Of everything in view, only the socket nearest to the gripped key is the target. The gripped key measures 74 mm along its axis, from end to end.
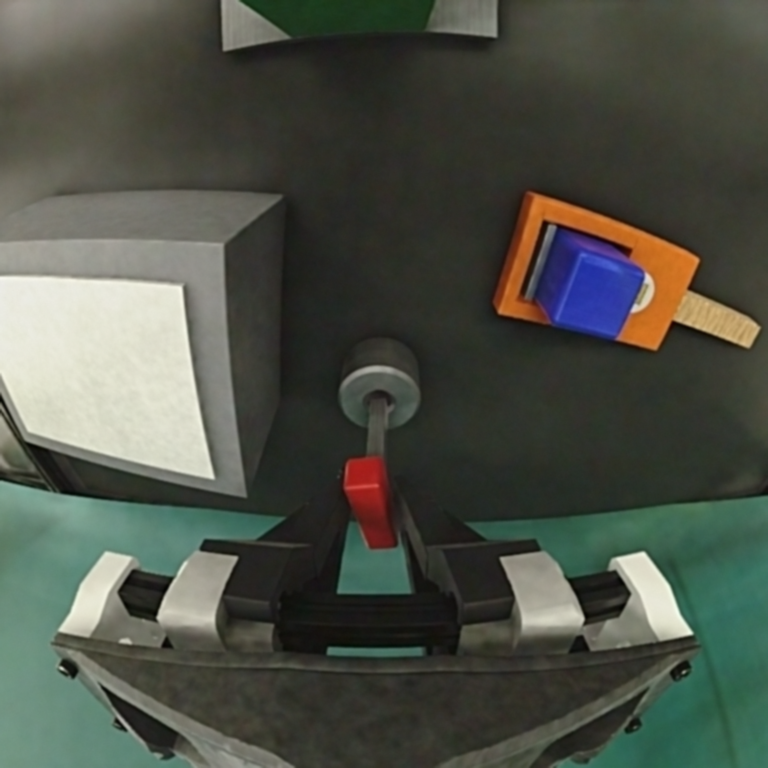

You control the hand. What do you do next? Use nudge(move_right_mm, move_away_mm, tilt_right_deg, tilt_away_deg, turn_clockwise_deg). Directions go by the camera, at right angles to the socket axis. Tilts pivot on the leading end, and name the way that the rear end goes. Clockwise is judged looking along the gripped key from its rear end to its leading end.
nudge(-0.2, -0.2, 0, 1, 0)

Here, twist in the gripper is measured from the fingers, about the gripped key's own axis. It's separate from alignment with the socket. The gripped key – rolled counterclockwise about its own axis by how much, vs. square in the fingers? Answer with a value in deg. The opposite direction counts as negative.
10
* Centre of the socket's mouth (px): [379, 402]
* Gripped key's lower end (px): [379, 403]
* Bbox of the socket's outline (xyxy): [363, 390, 394, 414]
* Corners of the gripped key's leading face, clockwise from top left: [370, 398], [385, 397], [388, 408], [373, 410]
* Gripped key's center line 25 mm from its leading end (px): [377, 437]
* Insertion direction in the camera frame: [0.02, -0.61, 0.79]
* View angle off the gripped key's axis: 40°
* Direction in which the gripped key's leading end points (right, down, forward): [0.02, -0.60, 0.80]
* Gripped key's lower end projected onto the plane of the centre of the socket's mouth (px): [379, 402]
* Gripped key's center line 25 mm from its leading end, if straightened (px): [377, 437]
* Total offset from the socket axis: 0 mm
